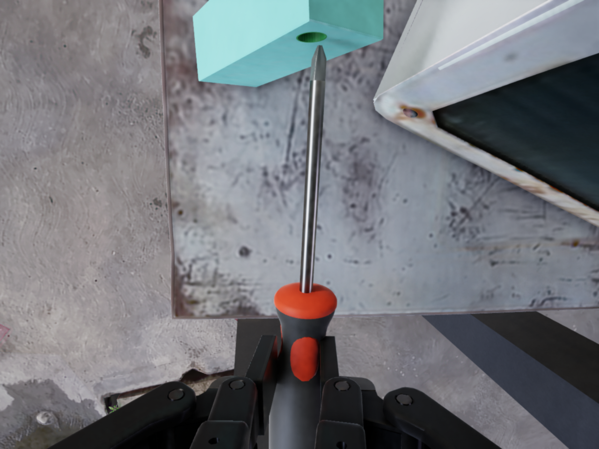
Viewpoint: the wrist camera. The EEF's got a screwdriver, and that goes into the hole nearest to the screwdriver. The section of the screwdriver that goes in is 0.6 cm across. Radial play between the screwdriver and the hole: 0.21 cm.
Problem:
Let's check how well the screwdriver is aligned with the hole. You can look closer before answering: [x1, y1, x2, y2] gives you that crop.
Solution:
[260, 20, 370, 130]
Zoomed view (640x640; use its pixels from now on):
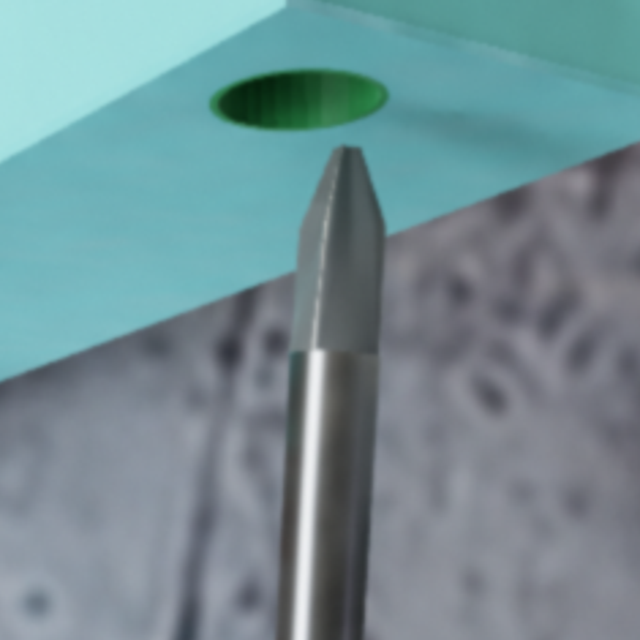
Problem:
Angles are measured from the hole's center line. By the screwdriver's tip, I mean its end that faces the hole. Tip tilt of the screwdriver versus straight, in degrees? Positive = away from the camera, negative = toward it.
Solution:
-4°
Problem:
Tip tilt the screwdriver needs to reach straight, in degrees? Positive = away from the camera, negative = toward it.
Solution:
+4°
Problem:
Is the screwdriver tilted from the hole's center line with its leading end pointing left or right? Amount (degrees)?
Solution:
right, 5 degrees
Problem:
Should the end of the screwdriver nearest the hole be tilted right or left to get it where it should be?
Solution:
left
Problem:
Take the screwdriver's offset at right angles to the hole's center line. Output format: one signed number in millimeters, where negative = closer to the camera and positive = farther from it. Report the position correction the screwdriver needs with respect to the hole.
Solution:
1
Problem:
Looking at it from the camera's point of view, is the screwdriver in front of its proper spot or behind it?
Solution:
front
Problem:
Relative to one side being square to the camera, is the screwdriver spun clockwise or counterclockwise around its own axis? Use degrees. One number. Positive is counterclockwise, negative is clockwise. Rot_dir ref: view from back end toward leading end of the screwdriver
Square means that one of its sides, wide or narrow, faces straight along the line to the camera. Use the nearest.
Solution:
-24
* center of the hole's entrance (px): (298, 101)
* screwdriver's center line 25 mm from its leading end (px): (323, 571)
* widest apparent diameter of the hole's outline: 163 px
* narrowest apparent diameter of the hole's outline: 56 px
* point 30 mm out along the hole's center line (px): (313, 601)
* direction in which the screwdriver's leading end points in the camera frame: [0.05, -0.96, -0.27]
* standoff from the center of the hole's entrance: 3 mm
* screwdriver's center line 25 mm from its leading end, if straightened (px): (357, 569)
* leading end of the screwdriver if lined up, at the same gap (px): (300, 158)
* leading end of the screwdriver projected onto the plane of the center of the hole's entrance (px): (345, 90)
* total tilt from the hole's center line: 7 degrees
